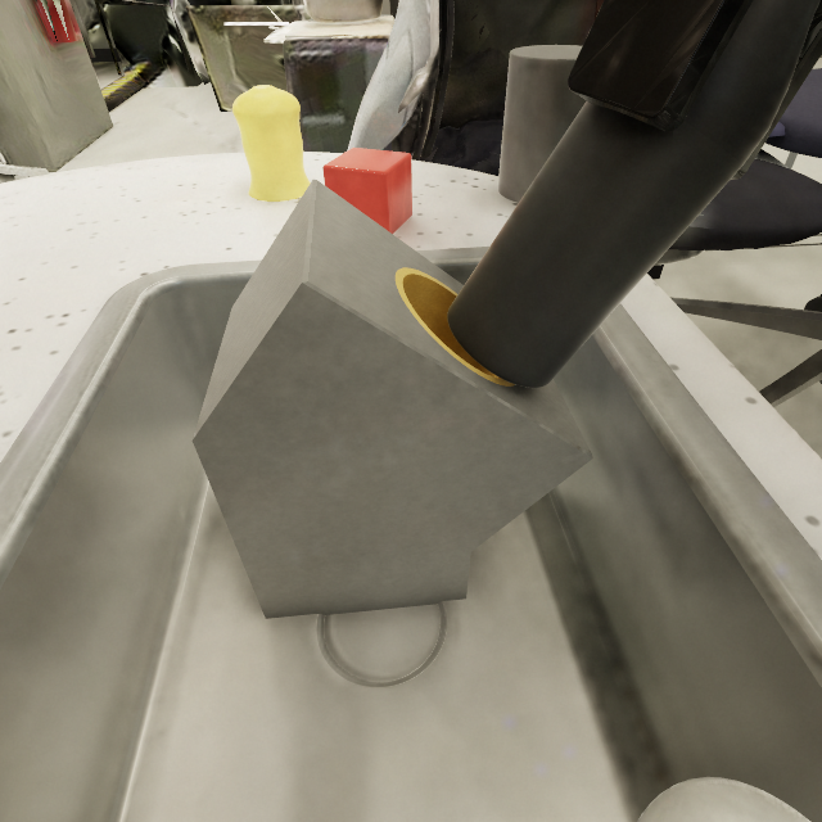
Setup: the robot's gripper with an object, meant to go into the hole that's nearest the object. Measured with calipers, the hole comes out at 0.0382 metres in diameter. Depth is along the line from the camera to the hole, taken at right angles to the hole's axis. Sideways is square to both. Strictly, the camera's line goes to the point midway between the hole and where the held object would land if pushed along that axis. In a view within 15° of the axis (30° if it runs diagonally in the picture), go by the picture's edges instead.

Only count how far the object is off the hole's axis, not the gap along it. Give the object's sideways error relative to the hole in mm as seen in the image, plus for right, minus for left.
+11.0 mm

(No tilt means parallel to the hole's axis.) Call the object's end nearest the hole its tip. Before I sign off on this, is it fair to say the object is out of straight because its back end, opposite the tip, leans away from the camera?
No

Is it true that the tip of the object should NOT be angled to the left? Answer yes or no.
no

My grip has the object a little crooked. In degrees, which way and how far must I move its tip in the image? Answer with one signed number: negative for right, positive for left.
7.1°
